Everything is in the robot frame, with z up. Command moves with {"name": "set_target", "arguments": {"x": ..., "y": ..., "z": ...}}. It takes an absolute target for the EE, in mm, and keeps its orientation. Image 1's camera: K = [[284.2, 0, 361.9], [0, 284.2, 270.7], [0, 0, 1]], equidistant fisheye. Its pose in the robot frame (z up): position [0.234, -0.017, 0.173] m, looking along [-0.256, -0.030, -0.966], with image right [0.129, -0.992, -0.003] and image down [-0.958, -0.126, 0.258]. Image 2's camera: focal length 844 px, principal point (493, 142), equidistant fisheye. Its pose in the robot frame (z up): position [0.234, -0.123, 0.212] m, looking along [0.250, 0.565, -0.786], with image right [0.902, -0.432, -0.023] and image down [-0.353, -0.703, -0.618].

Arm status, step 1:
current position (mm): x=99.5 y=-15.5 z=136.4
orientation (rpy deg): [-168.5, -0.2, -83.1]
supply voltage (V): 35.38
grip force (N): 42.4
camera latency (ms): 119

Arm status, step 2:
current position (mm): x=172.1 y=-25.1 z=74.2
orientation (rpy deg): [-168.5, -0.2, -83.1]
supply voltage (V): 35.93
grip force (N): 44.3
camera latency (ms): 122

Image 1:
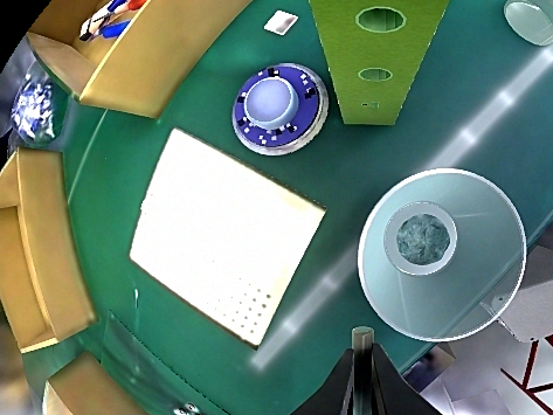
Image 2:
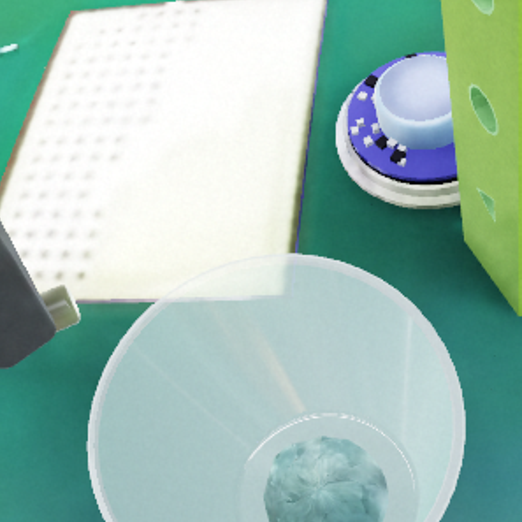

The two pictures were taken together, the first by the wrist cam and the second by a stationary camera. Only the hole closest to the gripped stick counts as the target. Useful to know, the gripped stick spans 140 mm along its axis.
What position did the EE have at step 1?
x=99.5 y=-15.5 z=136.4
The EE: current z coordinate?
74.2 mm
